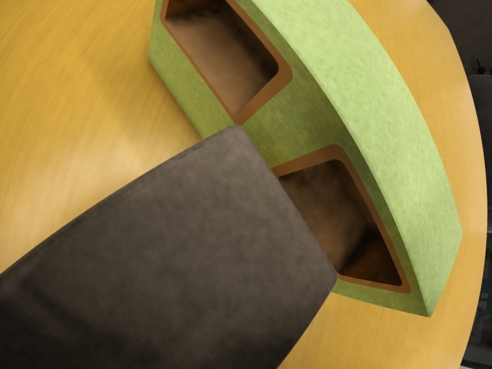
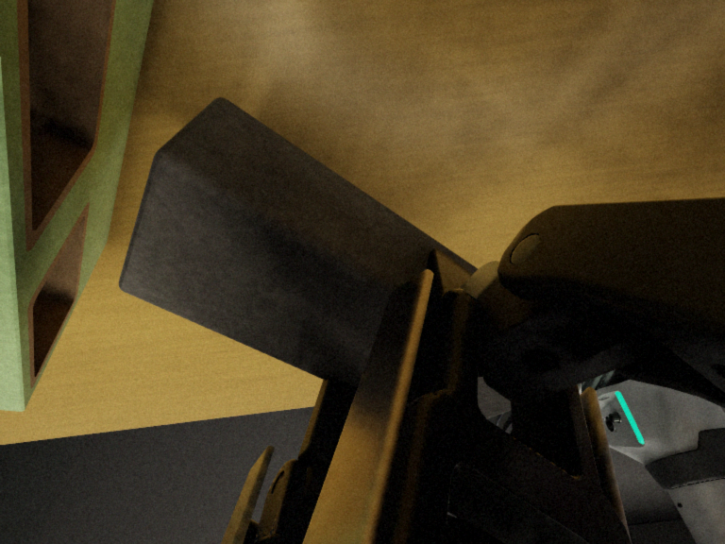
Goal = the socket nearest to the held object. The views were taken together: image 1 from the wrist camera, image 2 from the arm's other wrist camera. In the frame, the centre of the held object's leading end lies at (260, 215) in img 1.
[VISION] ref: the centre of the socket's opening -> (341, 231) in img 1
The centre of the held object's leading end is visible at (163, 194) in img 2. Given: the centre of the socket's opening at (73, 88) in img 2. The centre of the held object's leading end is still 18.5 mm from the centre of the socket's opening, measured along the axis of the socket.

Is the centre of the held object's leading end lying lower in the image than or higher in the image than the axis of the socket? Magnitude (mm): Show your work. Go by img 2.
Leading end at (163, 194), socket at (73, 88)
Gap along the axis ≈ 18.5 mm
Pushed straight in, it lands at (75, 162)
Its miss has a component of 67.5 px down in the image
Scale that way ≈ 4.86 px/mm
Offset = 67.5 / 4.86 = 13.9 mm
=> Lower, 13.9 mm

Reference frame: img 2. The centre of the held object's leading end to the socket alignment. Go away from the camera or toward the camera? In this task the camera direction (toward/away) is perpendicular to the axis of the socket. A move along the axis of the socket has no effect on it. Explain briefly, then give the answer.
Img 2: leading end at (163, 194), socket at (73, 88)
Img 1: leading end at (260, 215), socket at (341, 231)
Let g be the gap along the axis, d the offset away from img 2's camera, and s the offset downward in img 2
s ≈ 13.9 mm
In img 2 it looks 21.8 mm out along the axis: 0.97 g + 0.24 d - 0.02 s = 21.8
In img 1 it looks -20.4 mm across the axis (right is positive): -0.96 d - 0.27 s = -20.4
Solving: g = 18.5 mm, d = 17.3 mm
=> Toward

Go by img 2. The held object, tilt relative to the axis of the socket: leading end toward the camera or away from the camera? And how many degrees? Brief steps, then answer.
If it were straight, the held object would be seen about 88° from end-on
It's seen about 80° from end-on
Its back end leans 88 - 80 = 8° toward the camera, so its leading end points away from the camera
=> Away, 8 degrees

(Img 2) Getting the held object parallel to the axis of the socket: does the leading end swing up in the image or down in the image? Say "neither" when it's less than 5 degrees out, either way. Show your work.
Leading end at (163, 194)
50 mm back along its center line: (330, 284)
If it were straight, that would be at (334, 256)
The difference has a component of 24.6 px down in the image
At about 3.21 px/mm, that's 24.6 / 3.21 = 7.7 mm
Its back end leans asin(7.7 / 50) = 9° that way, so its leading end points up in the image
=> Down
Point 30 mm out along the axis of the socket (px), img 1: (280, 298)
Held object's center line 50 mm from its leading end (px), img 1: (121, 342)
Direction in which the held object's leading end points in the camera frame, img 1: [0.63, -0.51, 0.59]
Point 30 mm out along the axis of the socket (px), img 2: (235, 160)
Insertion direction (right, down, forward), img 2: [-0.83, -0.29, -0.48]
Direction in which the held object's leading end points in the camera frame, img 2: [-0.82, -0.46, -0.34]
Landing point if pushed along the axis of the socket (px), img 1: (300, 180)

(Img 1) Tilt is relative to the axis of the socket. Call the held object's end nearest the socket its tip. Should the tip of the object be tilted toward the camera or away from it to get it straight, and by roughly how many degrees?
Toward the camera, 12°

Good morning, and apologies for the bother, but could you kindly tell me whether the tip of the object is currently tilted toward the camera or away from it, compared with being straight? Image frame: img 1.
Away
